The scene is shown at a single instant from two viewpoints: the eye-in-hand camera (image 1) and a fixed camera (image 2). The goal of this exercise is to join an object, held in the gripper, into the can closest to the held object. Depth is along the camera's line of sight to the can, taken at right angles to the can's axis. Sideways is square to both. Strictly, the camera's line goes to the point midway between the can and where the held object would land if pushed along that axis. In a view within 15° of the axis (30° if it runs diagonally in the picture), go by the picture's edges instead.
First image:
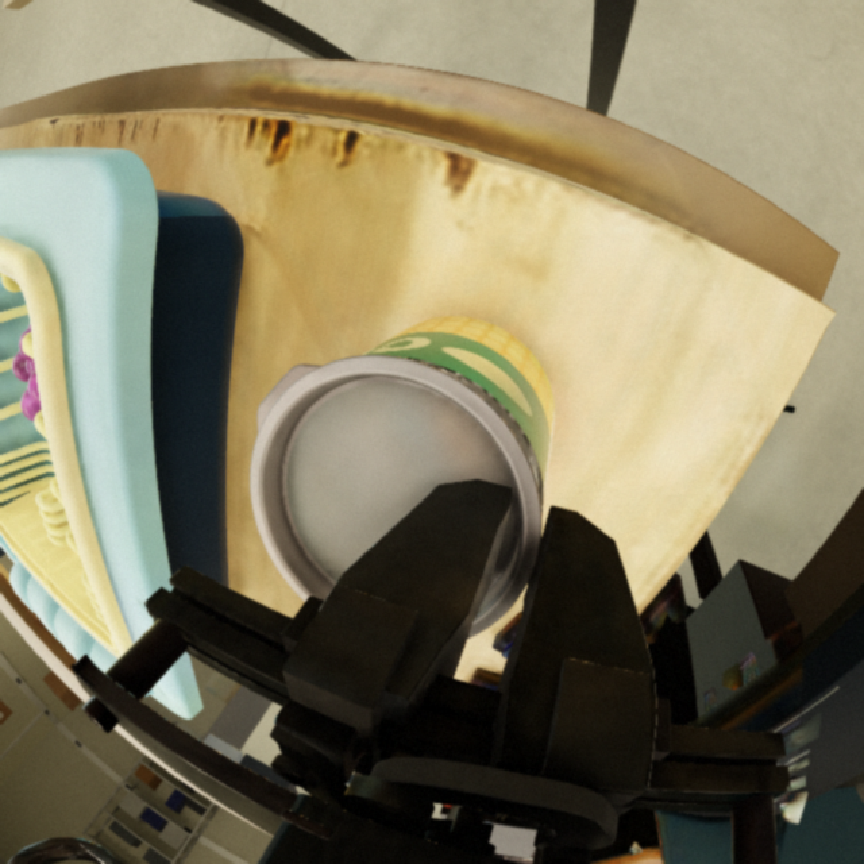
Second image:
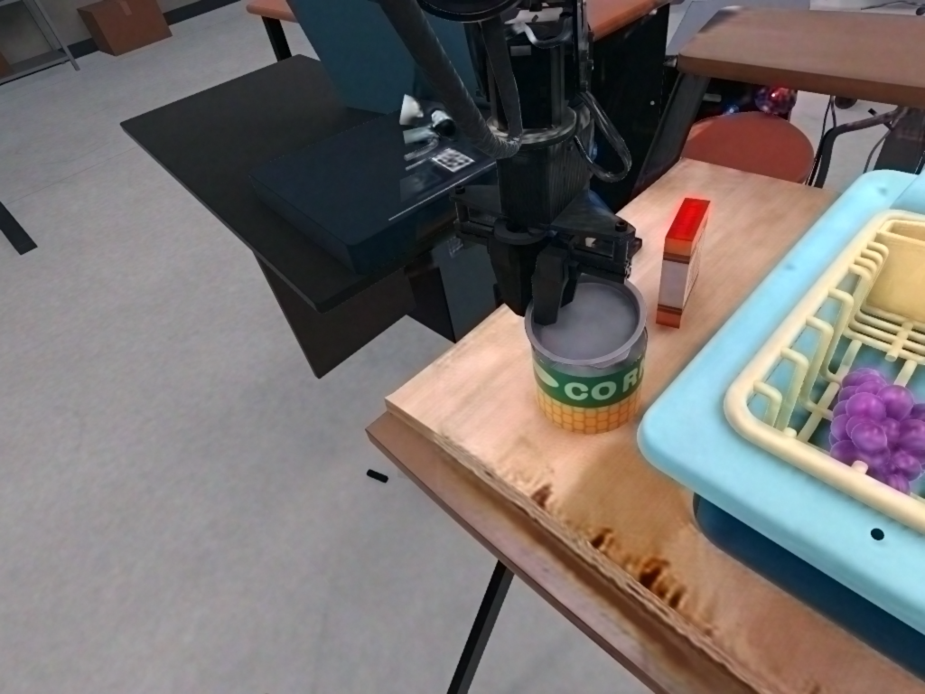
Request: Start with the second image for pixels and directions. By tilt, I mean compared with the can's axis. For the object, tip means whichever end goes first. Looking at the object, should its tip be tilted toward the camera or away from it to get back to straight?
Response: toward

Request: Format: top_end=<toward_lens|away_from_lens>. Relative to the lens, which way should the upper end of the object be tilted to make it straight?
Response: top_end=away_from_lens

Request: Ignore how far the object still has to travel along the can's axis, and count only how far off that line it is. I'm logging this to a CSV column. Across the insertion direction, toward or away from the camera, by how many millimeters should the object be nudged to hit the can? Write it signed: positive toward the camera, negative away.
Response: -1.9

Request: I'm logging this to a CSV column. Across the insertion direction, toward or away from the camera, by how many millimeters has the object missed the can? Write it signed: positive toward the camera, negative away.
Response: 1.9

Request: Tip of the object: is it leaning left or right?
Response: Right.

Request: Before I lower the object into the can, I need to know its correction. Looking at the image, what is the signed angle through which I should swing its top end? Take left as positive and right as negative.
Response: -4°
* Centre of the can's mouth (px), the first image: (408,486)
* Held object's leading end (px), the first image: (393,505)
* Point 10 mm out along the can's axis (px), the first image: (393,508)
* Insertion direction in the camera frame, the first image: [0.29, -0.41, 0.87]
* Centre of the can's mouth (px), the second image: (587,336)
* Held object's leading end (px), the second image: (584,323)
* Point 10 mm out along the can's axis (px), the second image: (587,324)
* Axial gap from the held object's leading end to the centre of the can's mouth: 11.9 mm
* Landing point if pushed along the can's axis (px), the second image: (584,339)
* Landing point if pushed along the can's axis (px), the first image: (411,478)
